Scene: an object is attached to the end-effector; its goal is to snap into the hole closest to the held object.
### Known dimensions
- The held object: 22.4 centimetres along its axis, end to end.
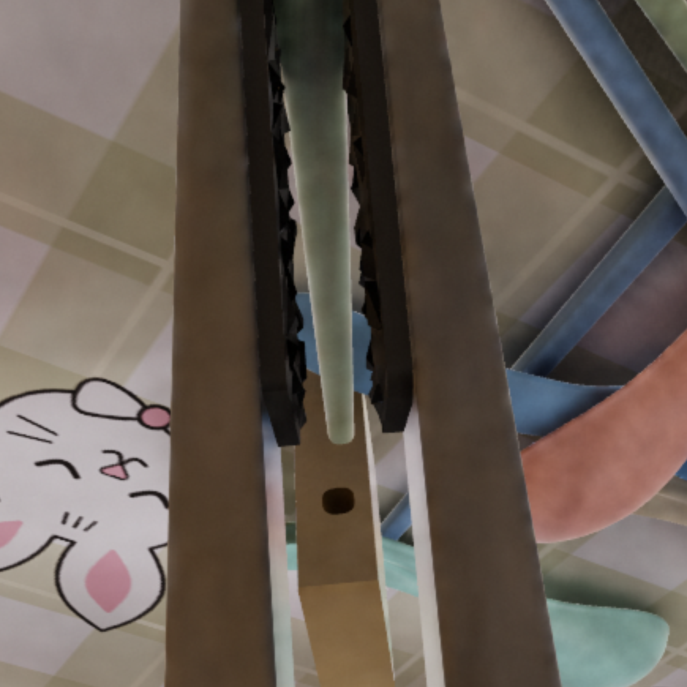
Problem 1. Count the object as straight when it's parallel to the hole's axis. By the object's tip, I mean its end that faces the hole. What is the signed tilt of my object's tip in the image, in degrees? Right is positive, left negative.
-2°
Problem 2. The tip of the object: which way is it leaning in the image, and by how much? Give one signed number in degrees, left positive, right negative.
2°
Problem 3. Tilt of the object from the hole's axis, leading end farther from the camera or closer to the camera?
farther
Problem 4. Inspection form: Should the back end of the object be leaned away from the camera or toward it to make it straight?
The back end should be leaned 21° away from the camera.
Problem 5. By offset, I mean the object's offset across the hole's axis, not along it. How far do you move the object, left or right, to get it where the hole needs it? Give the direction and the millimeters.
2.7 mm left
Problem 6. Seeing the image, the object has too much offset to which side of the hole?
The right
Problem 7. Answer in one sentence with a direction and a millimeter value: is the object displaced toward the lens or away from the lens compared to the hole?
It is displaced 1.7 mm away from the lens.
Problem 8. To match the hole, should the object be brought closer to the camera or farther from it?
Closer
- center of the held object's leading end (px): (341, 433)
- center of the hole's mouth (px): (338, 500)
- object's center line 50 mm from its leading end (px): (332, 318)
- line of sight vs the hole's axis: 38°
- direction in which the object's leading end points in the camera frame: [0.08, 0.46, 0.88]
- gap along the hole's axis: 17.7 mm
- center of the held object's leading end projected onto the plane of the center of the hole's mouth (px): (350, 491)
